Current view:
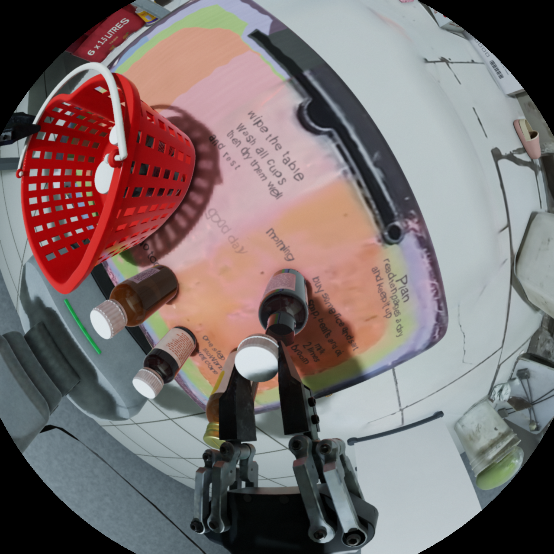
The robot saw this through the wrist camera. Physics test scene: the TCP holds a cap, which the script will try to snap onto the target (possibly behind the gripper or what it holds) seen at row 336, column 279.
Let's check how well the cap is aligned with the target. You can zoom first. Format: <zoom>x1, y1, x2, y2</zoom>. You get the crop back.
<zoom>220, 290, 320, 390</zoom>
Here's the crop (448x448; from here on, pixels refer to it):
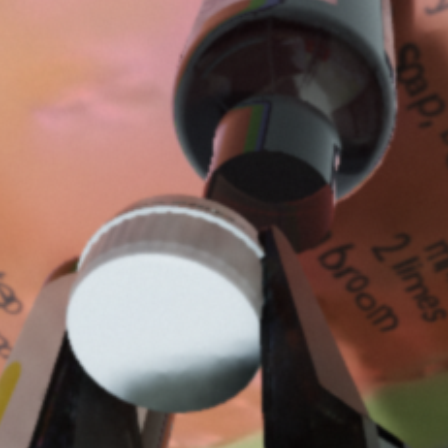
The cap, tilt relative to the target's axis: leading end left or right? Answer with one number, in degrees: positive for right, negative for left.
1
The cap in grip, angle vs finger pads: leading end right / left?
Left
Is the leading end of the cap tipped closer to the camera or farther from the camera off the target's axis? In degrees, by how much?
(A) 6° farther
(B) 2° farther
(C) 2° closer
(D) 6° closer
A
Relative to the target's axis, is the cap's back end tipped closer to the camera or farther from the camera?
Closer
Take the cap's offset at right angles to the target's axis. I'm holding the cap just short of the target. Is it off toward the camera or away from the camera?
It's off away from the camera.
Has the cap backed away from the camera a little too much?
Yes
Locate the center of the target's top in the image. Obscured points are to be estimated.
(268, 206)
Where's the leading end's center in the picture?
(183, 274)
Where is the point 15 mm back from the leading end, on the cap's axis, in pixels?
(165, 332)
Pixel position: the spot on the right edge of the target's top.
(333, 219)
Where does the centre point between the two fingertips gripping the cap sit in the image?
(183, 257)
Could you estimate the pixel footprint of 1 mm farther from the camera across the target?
5.3
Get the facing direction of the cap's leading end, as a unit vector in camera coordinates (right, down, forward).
[0.10, -0.21, 0.97]
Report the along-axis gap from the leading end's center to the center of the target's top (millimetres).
14 mm
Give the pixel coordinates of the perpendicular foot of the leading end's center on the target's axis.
(259, 259)
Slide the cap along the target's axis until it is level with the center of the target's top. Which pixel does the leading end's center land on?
(197, 222)
